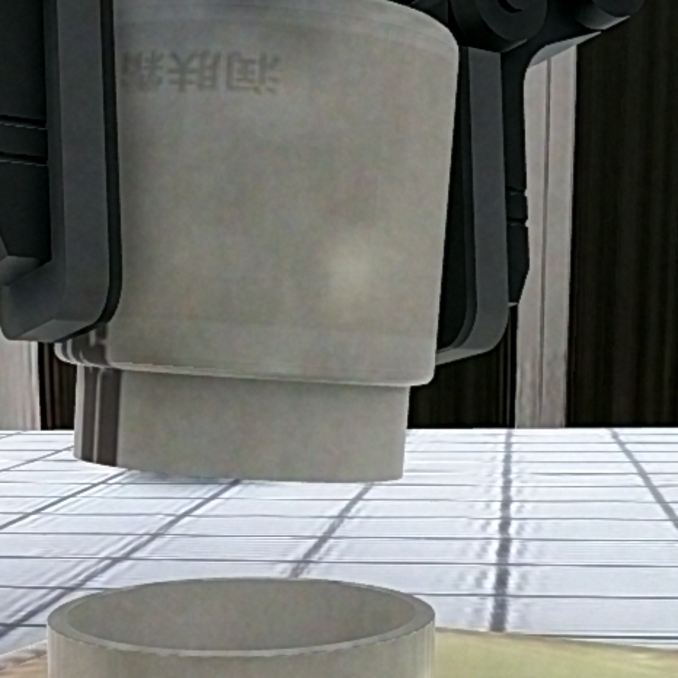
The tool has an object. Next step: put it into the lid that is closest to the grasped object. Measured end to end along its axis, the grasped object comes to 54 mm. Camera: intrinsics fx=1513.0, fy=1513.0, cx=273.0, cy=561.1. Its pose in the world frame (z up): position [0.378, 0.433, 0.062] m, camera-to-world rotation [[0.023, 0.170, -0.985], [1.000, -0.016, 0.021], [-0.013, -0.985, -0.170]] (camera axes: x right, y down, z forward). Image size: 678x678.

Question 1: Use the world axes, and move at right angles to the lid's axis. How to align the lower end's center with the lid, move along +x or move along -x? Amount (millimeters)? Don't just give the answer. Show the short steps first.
Move right ≈ 0.0 mm, along [0.00, 1.00, 0.00]
Move to the far side ≈ -11.5 mm, along [-1.00, 0.00, 0.00]
x: 0.0 × 0.0 + -11.5 × -1.0 = 11.5 mm
Final answer: +x, 11.5 mm
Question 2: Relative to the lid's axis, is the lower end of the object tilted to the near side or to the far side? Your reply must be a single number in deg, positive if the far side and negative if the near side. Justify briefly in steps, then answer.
If it were straight, the object would be seen about 84° from end-on
It's seen about 86° from end-on
Its upper end leans 86 - 84 = 2° to the far side, so its lower end points to the near side
Final answer: -2
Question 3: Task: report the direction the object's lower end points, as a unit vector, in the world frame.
[0.03, -0.08, -1.00]
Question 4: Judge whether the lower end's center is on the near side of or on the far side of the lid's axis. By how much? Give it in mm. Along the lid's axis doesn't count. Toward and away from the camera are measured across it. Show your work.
Lower end at (238, 465), lid at (241, 611)
Gap along the axis ≈ 16.6 mm
Pushed straight in, it lands at (240, 593)
Its miss has a component of 18.0 px to the far side
Scale that way ≈ 1.57 px/mm
Offset = 18.0 / 1.57 = 11.5 mm
Final answer: far side, 11.5 mm
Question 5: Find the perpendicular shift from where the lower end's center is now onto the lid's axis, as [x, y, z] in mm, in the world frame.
[11.5, 0.1, 0.0]
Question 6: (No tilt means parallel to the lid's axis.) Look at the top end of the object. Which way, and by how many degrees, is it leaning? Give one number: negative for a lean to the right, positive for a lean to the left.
-4°
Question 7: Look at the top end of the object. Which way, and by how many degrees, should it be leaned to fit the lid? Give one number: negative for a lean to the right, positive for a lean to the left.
+4°
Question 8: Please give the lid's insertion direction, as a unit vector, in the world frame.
[0.00, 0.00, -1.00]
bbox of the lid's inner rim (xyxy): [65, 579, 416, 651]
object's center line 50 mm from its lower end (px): (263, 57)
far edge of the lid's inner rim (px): (240, 579)
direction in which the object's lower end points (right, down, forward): [-0.06, 0.99, 0.14]
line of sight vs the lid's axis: 78 deg
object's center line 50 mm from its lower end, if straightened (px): (231, 54)
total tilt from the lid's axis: 5 deg
